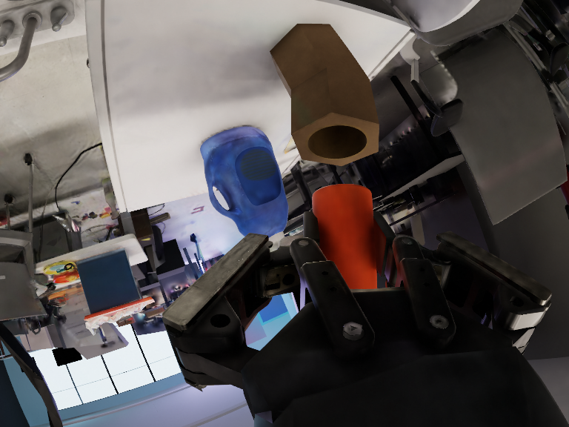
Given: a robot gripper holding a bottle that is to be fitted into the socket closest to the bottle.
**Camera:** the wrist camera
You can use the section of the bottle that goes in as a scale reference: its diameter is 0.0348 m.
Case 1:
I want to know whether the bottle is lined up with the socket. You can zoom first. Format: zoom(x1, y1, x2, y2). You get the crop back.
zoom(170, 70, 420, 320)
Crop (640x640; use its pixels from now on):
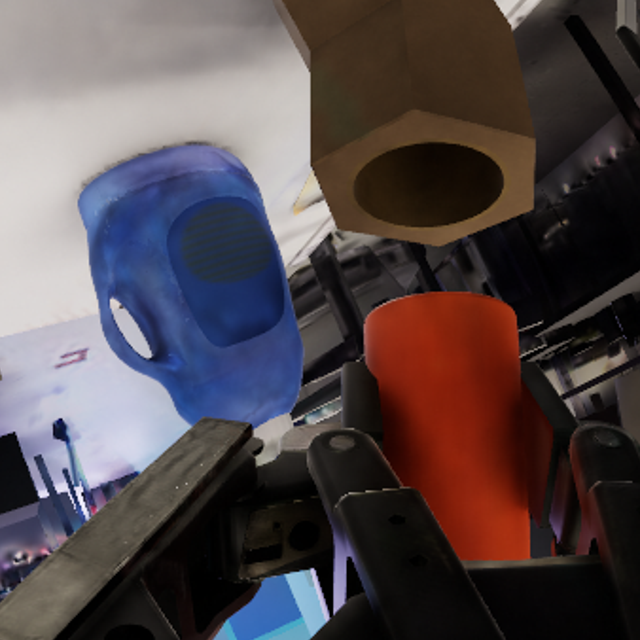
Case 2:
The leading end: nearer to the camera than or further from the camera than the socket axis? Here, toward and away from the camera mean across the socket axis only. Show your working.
Leading end at (440, 317), socket at (428, 188)
Gap along the axis ≈ 33.6 mm
Pushed straight in, it lands at (429, 193)
Its miss has a component of 5.2 px further from the camera
Scale that way ≈ 2.23 px/mm
Offset = 5.2 / 2.23 = 2.3 mm
So: further
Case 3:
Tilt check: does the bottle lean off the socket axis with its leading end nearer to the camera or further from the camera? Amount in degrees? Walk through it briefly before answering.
If it were straight, the bottle would be seen about 66° from end-on
It's seen about 70° from end-on
Its rear end leans 70 - 66 = 4° further from the camera, so its leading end points nearer to the camera
So: nearer, 4°
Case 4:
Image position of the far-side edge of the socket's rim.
(432, 227)
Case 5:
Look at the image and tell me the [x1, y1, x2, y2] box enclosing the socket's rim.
[352, 142, 504, 227]
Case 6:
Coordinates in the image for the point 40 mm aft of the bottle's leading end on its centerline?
(447, 494)
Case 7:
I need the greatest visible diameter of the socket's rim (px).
151 px
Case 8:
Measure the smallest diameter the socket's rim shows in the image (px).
84 px
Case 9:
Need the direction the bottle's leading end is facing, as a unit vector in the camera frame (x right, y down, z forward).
[0.01, -0.96, 0.28]
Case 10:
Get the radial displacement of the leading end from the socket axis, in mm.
2.4 mm
